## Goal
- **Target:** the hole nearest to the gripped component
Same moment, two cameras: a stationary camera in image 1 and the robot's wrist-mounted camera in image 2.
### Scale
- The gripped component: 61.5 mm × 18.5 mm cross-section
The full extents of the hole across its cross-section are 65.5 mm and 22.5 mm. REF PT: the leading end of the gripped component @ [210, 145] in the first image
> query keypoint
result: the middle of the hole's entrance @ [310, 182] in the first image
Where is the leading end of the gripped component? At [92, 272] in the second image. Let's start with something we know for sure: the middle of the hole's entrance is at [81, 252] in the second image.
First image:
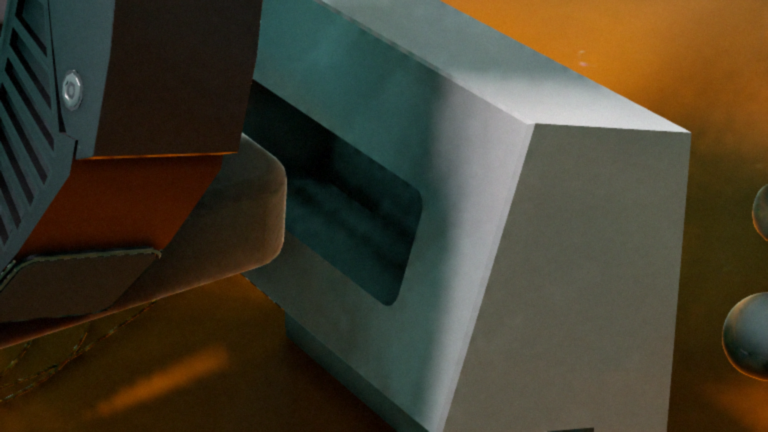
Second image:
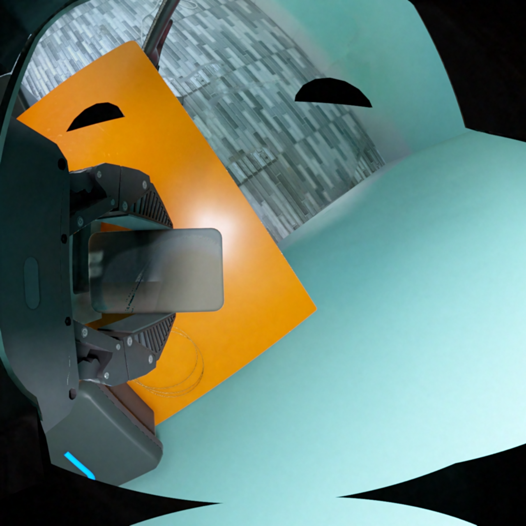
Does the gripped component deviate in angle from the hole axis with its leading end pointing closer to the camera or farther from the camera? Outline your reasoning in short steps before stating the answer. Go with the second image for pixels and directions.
Leading end at [92, 272]
50 mm back along its center line: [151, 271]
If it were straight, that would be at [144, 276]
The difference has a component of 8.3 px farther from the camera
At about 0.64 px/mm, that's 8.3 / 0.64 = 13.0 mm
Its rear end leans asin(13.0 / 50) = 15° that way, so its leading end points closer to the camera
So: Closer
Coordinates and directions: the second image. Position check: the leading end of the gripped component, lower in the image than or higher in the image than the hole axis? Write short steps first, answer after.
Leading end at [92, 272], hole at [81, 252]
Gap along the axis ≈ 13.4 mm
Pushed straight in, it lands at [80, 271]
Its miss has a component of 19.0 px down in the image
Scale that way ≈ 1.24 px/mm
Offset = 19.0 / 1.24 = 15.3 mm
So: Lower
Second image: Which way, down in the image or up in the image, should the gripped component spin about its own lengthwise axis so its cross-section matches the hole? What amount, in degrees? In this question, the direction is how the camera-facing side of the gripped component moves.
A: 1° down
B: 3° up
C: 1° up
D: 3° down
D
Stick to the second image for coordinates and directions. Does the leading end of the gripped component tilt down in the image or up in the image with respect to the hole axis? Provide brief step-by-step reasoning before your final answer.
Leading end at [92, 272]
50 mm back along its center line: [151, 271]
If it were straight, that would be at [144, 276]
The difference has a component of 4.5 px up in the image
At about 1.37 px/mm, that's 4.5 / 1.37 = 3.3 mm
Its rear end leans asin(3.3 / 50) = 4° that way, so its leading end points down in the image
So: Down
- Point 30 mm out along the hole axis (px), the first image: [172, 178]
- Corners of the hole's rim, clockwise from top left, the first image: [236, 67], [426, 195], [393, 312], [211, 171]
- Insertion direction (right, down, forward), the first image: [0.79, 0.01, 0.62]
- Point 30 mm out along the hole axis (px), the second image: [108, 253]
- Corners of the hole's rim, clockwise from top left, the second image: [74, 210], [91, 214], [90, 291], [73, 295]
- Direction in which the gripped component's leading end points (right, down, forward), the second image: [-0.98, 0.03, -0.19]
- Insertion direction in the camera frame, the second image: [-1.00, -0.03, 0.08]
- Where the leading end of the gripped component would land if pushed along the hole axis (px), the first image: [269, 148]
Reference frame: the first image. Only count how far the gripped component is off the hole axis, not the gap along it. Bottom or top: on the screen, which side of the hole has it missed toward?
top
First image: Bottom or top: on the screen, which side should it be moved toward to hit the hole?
bottom
